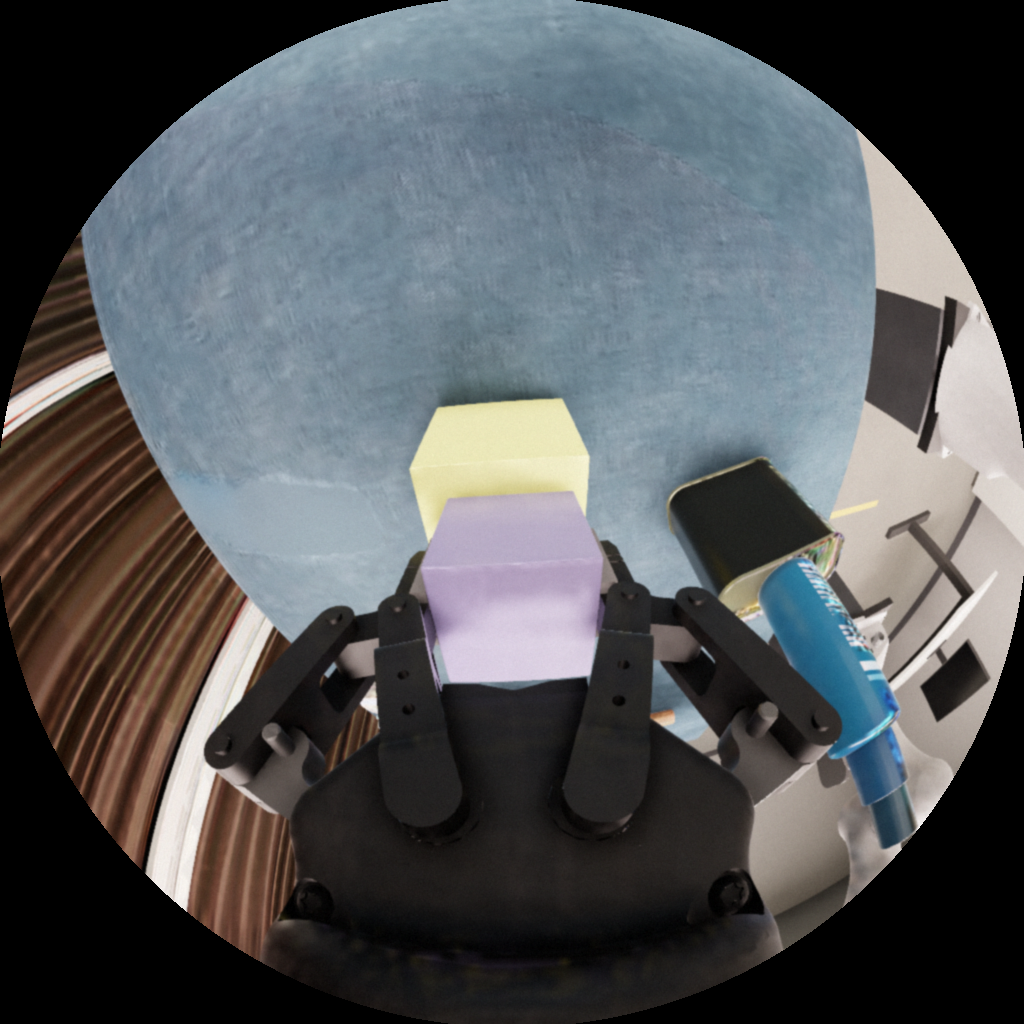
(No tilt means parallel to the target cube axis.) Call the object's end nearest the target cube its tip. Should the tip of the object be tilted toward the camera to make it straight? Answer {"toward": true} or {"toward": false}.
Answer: {"toward": true}
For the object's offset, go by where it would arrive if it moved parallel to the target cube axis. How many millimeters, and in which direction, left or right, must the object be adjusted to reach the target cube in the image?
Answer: 4 mm, left
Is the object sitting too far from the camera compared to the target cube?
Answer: Yes
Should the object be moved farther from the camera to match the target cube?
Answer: No
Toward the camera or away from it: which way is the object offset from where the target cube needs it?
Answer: Away
